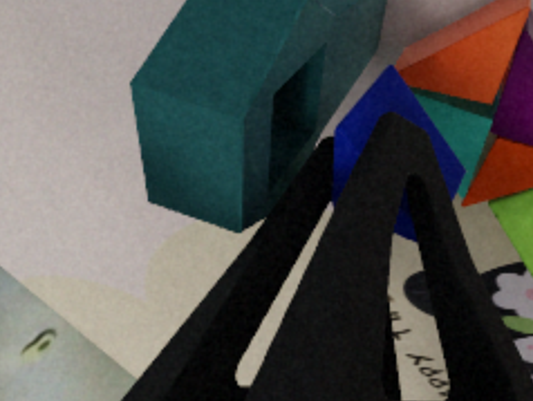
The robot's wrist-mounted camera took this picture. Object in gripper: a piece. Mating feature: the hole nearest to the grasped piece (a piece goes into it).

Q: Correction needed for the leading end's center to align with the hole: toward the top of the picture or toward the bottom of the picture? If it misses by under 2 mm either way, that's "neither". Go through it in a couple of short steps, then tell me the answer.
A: Leading end at (360, 134), hole at (298, 115)
Gap along the axis ≈ 15.9 mm
Pushed straight in, it lands at (301, 115)
Its miss has a component of 1.1 px toward the top of the picture
Scale that way ≈ 3.97 px/mm
Offset = 1.1 / 3.97 = 0.3 mm
Final answer: neither
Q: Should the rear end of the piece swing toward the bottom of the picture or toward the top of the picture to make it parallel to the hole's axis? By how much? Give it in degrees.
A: Up, 3°
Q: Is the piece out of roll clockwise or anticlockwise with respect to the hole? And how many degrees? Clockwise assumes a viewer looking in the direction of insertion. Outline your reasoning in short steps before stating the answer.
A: Across its leading end, its midline runs from (332, 170) to (383, 103)
Matched to the hole, that would run from (332, 164) to (382, 109)
So it's rolled about 8° anticlockwise
Final answer: Anticlockwise, 8°
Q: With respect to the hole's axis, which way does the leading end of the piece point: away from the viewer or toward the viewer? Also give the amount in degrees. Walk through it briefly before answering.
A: If it were straight, the piece would be seen about 80° from end-on
It's seen about 73° from end-on
Its rear end leans 80 - 73 = 7° toward the viewer, so its leading end points away from the viewer
Final answer: Away, 7°
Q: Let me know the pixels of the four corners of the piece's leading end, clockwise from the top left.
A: (388, 62), (379, 139), (331, 207), (333, 127)
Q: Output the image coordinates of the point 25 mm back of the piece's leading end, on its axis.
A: (452, 171)
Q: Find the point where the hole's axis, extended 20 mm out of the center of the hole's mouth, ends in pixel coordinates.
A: (373, 140)
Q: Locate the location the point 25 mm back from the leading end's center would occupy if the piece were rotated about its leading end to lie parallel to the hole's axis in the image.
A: (455, 165)
